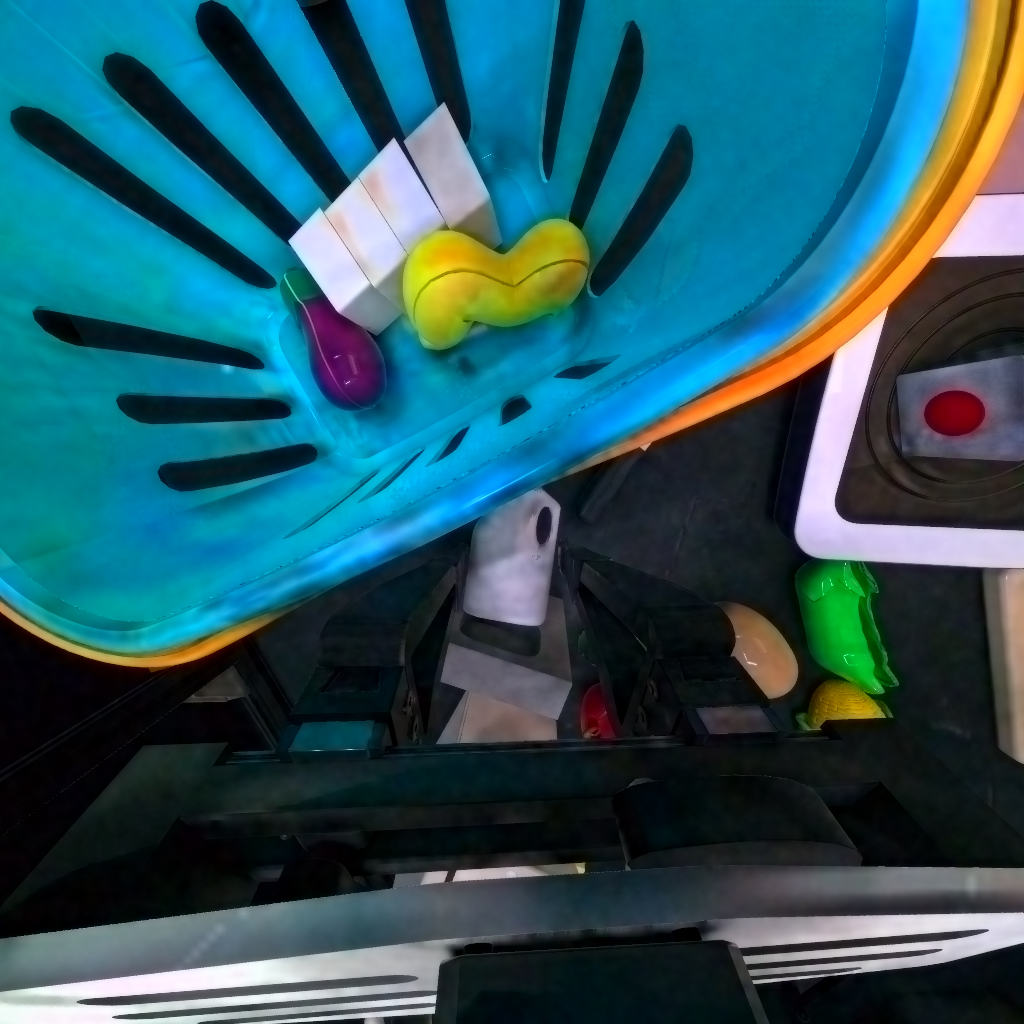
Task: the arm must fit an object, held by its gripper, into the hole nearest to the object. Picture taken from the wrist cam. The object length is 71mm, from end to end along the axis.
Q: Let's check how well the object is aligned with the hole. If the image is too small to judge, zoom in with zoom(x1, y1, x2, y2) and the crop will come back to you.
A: zoom(360, 400, 650, 690)
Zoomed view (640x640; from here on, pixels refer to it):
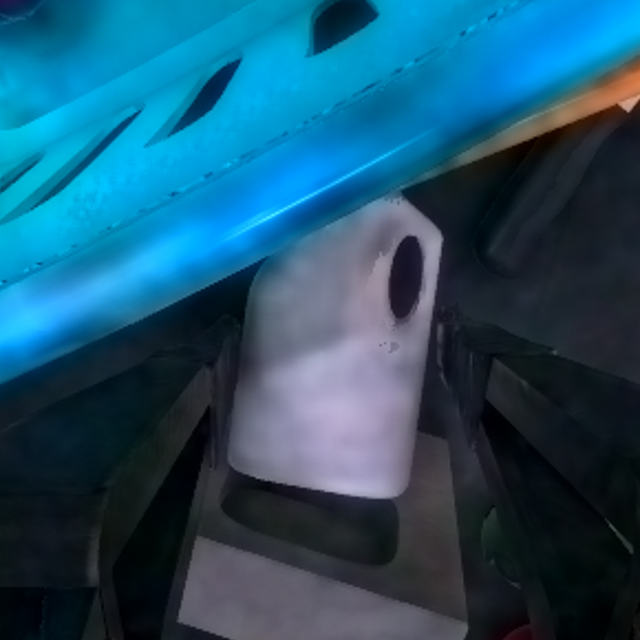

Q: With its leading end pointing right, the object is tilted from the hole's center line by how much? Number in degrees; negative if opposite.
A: 10

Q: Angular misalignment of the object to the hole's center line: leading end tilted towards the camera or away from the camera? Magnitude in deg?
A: towards, 12 degrees

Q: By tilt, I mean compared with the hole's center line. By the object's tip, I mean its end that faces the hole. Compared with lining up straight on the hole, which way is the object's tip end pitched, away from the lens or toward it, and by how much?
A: Toward the lens, 12°

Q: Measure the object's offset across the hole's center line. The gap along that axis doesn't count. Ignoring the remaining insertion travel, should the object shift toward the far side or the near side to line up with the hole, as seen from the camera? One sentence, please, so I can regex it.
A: It should shift toward the far side.

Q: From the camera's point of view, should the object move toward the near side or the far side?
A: Toward the far side.
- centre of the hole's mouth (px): [312, 504]
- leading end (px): [319, 467]
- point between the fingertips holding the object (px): [336, 325]
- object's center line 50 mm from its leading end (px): [348, 254]
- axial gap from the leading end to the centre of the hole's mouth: 12.6 mm
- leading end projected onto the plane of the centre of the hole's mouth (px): [304, 512]
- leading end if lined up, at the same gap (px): [326, 460]
